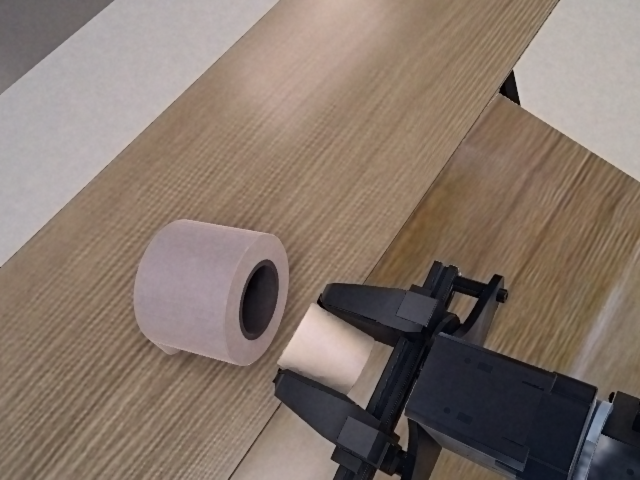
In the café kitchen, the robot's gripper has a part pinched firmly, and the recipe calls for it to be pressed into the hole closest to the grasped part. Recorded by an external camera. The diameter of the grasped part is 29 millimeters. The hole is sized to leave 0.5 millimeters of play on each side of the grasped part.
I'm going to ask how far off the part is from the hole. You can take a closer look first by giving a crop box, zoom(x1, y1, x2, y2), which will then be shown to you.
zoom(180, 210, 380, 410)
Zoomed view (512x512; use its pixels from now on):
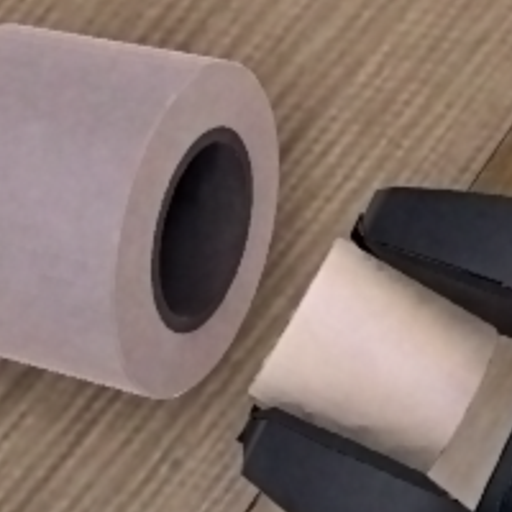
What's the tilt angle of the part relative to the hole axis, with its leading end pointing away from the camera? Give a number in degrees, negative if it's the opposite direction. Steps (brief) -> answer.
If it were straight, the part would be seen about 68° from end-on
It's seen about 91° from end-on
Its tail end leans 91 - 68 = 23° further from the camera, so its leading end points nearer to the camera
Answer: -23
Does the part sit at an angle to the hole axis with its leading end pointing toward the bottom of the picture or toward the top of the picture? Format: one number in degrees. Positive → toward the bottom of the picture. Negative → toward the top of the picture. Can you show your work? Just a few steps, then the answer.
Leading end at [292, 312]
30 mm back along its center line: [452, 407]
If it were straight, that would be at [467, 354]
The difference has a component of 57.2 px toward the bottom of the picture
At about 6.43 px/mm, that's 57.2 / 6.43 = 8.9 mm
Its tail end leans asin(8.9 / 30) = 17° that way, so its leading end points toward the top of the picture
Answer: -17
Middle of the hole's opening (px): [205, 229]
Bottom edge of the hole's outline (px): [183, 318]
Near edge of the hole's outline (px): [165, 218]
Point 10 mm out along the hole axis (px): [259, 241]
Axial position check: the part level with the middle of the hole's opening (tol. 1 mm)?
No
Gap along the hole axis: 17.8 mm
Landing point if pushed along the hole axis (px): [196, 289]
